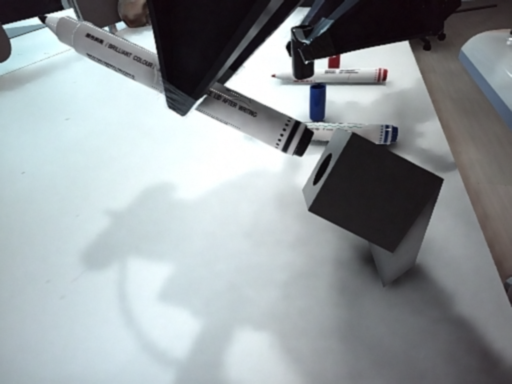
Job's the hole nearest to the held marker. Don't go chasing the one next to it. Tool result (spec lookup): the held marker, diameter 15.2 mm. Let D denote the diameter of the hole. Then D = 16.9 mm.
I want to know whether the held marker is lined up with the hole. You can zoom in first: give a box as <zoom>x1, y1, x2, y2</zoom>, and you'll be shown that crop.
<zoom>200, 30, 440, 270</zoom>
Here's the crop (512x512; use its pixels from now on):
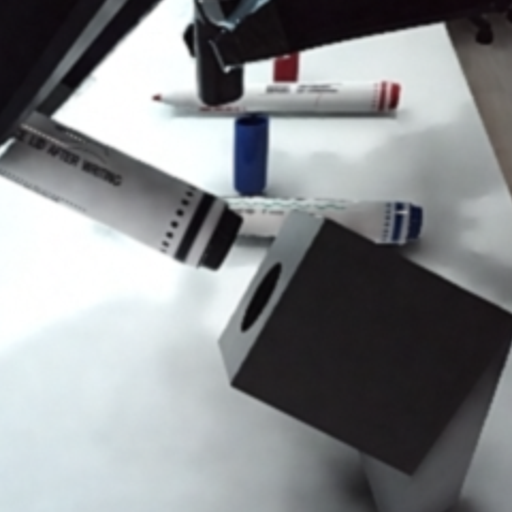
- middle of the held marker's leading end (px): x=230, y=245
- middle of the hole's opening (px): x=260, y=297
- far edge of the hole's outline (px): x=254, y=293
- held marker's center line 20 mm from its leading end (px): x=142, y=203
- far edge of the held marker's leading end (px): x=229, y=245
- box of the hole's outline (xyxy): [241, 262, 281, 332]
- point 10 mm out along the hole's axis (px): x=219, y=276
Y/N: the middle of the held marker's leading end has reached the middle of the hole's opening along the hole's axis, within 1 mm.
no
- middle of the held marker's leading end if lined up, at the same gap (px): x=212, y=272
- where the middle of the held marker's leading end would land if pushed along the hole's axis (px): x=281, y=271
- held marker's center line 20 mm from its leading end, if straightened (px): x=143, y=200
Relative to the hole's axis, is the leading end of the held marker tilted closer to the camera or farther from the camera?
closer
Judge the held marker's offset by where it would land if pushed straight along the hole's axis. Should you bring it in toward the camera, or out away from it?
Out away from it
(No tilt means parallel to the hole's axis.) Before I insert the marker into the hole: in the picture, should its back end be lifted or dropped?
Lifted
